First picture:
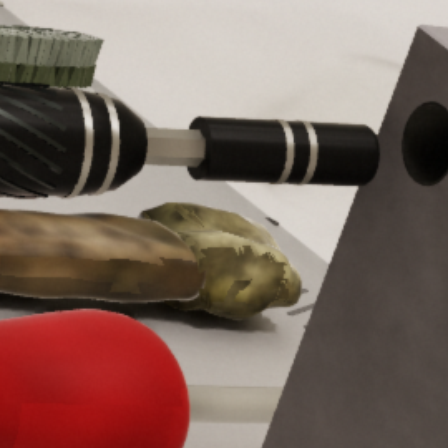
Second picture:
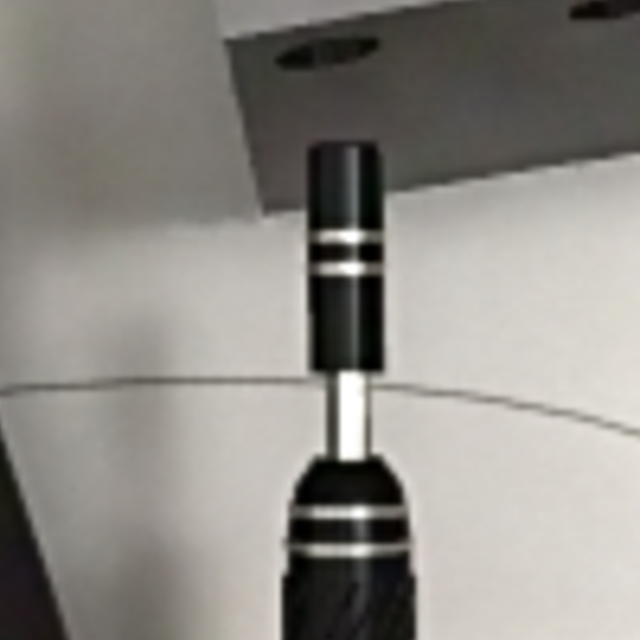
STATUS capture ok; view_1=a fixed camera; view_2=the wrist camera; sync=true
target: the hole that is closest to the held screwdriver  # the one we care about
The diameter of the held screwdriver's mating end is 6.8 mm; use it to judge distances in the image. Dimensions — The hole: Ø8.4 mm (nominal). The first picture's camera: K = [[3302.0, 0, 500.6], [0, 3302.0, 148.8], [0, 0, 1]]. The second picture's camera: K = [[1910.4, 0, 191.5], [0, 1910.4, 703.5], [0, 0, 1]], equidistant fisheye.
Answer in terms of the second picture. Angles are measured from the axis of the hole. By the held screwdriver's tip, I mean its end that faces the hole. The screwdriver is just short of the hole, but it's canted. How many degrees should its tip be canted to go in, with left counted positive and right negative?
+10.0°

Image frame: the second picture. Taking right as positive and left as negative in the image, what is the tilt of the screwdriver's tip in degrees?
10.0°

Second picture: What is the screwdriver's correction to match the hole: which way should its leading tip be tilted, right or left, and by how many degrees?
Left, 10.0 degrees

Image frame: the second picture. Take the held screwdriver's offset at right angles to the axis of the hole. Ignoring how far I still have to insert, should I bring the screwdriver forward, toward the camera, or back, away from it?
I should bring it forward.

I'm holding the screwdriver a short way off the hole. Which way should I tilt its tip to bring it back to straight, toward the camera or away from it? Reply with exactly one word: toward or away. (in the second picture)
away

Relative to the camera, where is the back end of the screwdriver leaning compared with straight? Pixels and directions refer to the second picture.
Away from the camera
